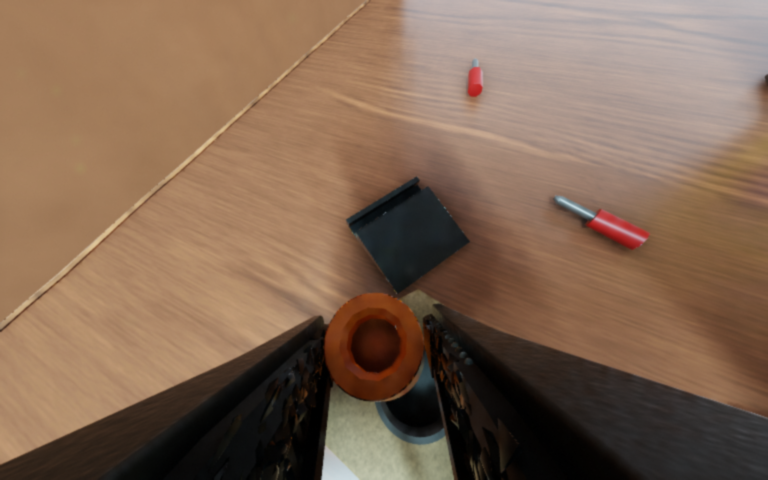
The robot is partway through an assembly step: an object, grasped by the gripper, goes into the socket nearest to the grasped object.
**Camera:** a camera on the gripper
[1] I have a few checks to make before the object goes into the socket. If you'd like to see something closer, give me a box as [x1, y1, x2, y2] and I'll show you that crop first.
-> [290, 210, 560, 480]
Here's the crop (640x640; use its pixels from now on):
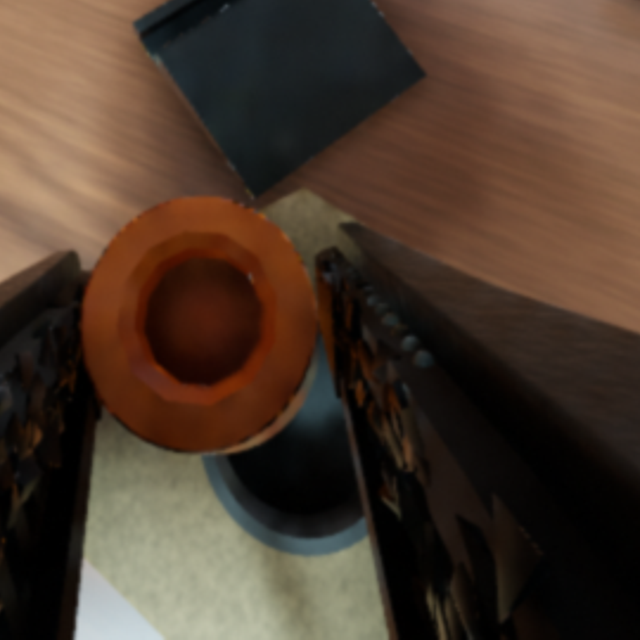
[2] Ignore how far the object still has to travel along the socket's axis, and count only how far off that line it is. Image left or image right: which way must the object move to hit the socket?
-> Image right
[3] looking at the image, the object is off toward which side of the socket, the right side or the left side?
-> the left side
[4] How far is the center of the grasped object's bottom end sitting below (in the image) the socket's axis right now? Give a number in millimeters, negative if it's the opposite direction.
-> -12.8
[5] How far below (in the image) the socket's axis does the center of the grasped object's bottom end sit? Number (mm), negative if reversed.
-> -12.8
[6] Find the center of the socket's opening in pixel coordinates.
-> (301, 423)
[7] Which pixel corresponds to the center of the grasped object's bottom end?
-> (218, 332)
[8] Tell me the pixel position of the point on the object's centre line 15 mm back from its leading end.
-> (208, 323)
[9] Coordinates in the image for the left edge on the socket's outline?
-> (209, 422)
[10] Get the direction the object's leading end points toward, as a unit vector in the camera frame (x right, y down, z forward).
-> [0.07, 0.48, 0.88]
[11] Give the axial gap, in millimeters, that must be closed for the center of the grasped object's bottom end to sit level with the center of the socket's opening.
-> Unclear when looking along the axis: about 12 to 25 mm. A side view would help.
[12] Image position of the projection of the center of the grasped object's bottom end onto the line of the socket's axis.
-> (306, 435)
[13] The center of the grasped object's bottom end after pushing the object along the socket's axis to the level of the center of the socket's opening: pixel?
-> (228, 339)
